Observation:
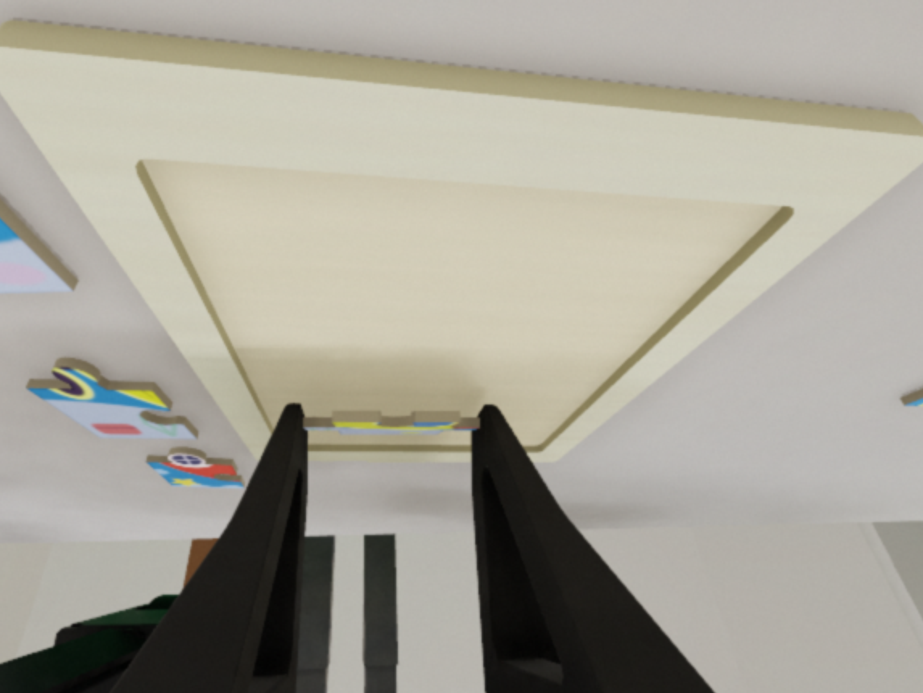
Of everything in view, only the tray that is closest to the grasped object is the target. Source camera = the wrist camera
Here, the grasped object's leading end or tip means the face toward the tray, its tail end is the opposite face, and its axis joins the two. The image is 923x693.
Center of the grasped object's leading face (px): [392, 419]
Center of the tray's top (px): [435, 368]
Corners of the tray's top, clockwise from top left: [130, 140], [797, 193], [539, 446], [280, 444]
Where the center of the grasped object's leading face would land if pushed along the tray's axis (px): [392, 401]
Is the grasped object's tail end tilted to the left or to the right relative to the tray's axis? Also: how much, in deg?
2 degrees left
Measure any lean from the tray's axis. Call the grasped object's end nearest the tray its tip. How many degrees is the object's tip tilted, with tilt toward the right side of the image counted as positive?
2°
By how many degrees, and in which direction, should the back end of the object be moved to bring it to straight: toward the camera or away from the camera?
20°, toward the camera
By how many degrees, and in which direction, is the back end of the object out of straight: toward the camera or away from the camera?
20°, away from the camera
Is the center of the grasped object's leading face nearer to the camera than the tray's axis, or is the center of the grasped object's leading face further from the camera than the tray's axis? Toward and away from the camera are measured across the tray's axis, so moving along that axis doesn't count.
Further
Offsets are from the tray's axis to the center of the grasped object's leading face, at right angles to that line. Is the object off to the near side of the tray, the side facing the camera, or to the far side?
far
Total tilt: 20 degrees
